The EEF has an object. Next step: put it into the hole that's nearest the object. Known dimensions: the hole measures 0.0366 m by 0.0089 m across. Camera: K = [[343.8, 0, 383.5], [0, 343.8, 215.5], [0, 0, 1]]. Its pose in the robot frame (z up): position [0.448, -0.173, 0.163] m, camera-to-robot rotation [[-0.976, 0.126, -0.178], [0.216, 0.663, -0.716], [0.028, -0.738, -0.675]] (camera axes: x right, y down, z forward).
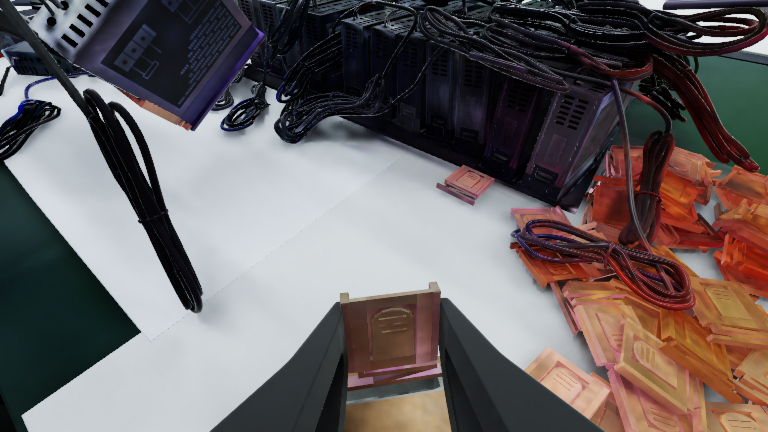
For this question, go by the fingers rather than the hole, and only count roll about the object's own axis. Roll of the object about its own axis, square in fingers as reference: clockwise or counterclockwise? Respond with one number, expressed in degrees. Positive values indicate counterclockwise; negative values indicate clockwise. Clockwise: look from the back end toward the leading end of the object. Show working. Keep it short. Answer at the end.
Across its leading end, its midline runs from (343, 386) to (440, 371)
Square in the fingers, that would run from (344, 380) to (442, 377)
So it's rolled about 8° counterclockwise
Final answer: 8
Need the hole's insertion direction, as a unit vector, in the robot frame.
[0.00, 0.29, -0.96]
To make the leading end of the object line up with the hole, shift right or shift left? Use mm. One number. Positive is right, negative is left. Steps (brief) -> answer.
Leading end at (393, 379), hole at (384, 385)
Gap along the axis ≈ 3.2 mm
Pushed straight in, it lands at (393, 385)
Its miss has a component of 8.6 px right
Scale that way ≈ 2.97 px/mm
Offset = 8.6 / 2.97 = 2.9 mm
Final answer: -2.9
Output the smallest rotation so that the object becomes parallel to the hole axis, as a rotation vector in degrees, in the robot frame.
[0, 0, 0]
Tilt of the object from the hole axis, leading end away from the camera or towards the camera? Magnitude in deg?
0°
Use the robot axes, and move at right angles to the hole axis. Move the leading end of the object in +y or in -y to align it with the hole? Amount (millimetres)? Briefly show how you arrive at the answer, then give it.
Move right ≈ -2.9 mm, along [-0.98, 0.18, 0.06]
Move away from the camera ≈ 0.3 mm, along [-0.19, -0.94, -0.29]
y: -2.9 × 0.18 + 0.3 × -0.94 = -0.8 mm
Final answer: -y, 0.8 mm
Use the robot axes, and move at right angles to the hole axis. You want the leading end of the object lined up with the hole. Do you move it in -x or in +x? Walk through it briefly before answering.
Move right ≈ -2.9 mm, along [-0.98, 0.18, 0.06]
Move away from the camera ≈ 0.3 mm, along [-0.19, -0.94, -0.29]
x: -2.9 × -0.98 + 0.3 × -0.19 = 2.8 mm
Final answer: +x
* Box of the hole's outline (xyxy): [329, 366, 441, 406]
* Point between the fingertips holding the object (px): (392, 314)
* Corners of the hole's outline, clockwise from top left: (329, 382), (433, 366), (441, 388), (330, 406)
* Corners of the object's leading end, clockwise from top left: (343, 381), (438, 366), (442, 376), (344, 392)
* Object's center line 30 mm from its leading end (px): (390, 308)
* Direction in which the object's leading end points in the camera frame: [0.03, 0.90, 0.44]
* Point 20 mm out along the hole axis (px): (382, 341)
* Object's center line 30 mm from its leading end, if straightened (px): (390, 308)
